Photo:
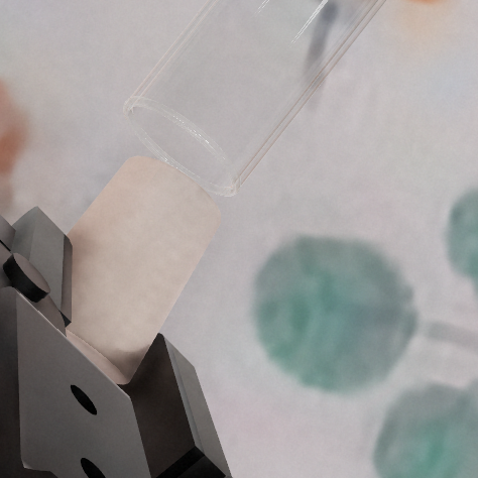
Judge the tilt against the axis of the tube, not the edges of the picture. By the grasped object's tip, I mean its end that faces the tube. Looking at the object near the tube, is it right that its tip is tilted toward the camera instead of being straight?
No

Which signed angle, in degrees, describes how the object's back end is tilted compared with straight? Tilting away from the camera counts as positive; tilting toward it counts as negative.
-6.0°

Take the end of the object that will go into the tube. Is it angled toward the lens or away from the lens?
Away from the lens

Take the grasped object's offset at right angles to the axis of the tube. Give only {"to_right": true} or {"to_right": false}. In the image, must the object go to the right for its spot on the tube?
{"to_right": false}

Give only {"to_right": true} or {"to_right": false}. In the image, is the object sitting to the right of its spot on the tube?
{"to_right": true}

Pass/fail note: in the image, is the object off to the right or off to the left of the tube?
Off to the right

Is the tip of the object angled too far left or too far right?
Too far left

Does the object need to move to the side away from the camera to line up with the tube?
No

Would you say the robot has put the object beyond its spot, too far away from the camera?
Yes

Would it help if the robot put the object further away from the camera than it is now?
No
